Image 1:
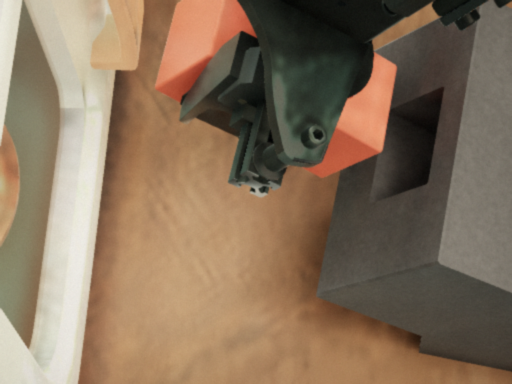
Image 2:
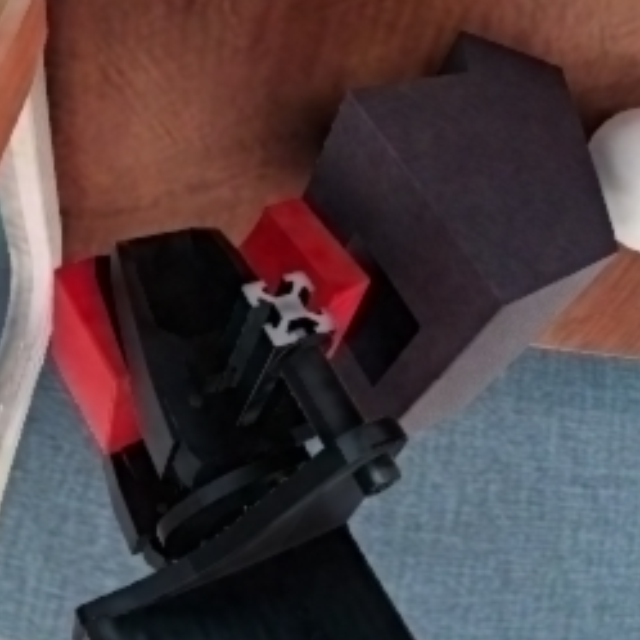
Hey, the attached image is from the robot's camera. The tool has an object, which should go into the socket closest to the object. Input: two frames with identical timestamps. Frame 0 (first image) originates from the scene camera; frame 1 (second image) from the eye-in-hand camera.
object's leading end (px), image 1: (359, 123)
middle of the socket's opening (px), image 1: (406, 146)
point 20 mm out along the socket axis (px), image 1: (348, 120)
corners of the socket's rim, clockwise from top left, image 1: (385, 111), (444, 85), (427, 183), (368, 204)
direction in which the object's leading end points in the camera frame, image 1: [0.79, 0.40, 0.46]
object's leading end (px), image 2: (316, 278)
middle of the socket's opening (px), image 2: (365, 312)
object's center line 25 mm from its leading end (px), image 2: (226, 312)
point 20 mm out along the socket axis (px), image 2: (295, 337)
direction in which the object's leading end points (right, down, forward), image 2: [0.78, -0.23, 0.58]
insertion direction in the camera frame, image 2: [0.84, -0.22, 0.51]
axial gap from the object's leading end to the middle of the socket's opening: 10.6 mm
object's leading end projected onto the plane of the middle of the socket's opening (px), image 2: (352, 266)
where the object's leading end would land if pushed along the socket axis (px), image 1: (389, 135)
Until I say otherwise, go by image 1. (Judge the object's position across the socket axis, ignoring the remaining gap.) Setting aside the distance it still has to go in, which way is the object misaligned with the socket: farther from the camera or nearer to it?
Farther
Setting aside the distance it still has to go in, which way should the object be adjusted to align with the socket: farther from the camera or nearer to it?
Nearer
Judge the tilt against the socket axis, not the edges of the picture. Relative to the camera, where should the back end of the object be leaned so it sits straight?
Away from the camera
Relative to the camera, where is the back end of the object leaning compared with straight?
Toward the camera
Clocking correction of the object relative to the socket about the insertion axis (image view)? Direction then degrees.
CW 6 deg
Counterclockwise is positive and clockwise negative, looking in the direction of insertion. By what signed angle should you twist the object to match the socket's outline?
-6°
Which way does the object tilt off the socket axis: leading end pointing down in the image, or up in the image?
down
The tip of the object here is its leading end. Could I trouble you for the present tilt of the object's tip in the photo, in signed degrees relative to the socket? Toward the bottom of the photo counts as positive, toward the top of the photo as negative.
+5°
